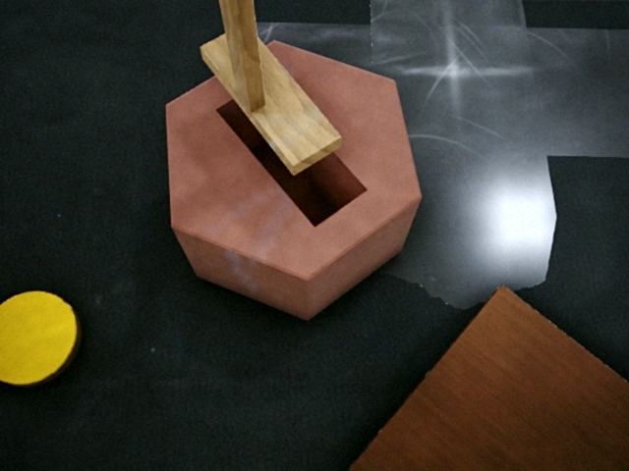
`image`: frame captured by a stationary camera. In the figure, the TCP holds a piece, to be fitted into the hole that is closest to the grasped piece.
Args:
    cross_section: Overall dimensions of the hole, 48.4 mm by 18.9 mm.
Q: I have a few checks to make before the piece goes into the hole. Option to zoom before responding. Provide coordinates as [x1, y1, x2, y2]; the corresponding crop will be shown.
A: [100, 0, 420, 320]
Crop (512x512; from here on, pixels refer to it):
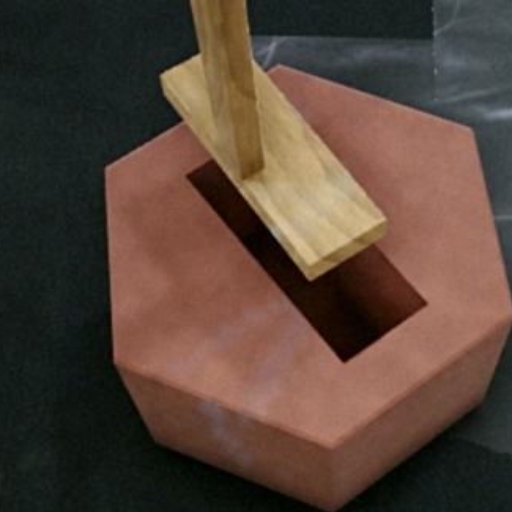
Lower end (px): [271, 163]
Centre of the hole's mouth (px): [303, 238]
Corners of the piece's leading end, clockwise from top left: [164, 94], [236, 56], [385, 236], [309, 282]
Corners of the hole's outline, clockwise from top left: [184, 175], [267, 125], [428, 304], [343, 363]
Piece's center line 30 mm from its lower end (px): [256, 31]
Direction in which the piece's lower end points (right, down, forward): [0.00, 0.39, 0.92]
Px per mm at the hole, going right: 5.5

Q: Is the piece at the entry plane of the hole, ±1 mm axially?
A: No
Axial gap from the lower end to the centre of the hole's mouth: 19.1 mm
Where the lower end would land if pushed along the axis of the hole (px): [277, 225]
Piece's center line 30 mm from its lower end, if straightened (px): [257, 31]

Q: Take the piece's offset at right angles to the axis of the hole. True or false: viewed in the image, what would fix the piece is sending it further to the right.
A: True

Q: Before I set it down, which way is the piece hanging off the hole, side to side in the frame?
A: Left

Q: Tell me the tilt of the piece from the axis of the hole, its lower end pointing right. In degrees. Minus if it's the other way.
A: 0

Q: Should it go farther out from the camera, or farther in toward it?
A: Farther in toward the camera, 3.1 mm.

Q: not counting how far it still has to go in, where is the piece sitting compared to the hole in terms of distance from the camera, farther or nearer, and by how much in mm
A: farther, 3.1 mm

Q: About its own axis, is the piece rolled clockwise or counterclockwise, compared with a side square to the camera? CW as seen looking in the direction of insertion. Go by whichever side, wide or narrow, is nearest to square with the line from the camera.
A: Counterclockwise

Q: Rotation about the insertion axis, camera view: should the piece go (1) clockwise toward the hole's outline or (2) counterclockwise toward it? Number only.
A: 2

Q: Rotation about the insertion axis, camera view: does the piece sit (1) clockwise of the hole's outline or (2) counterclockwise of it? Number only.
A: 1
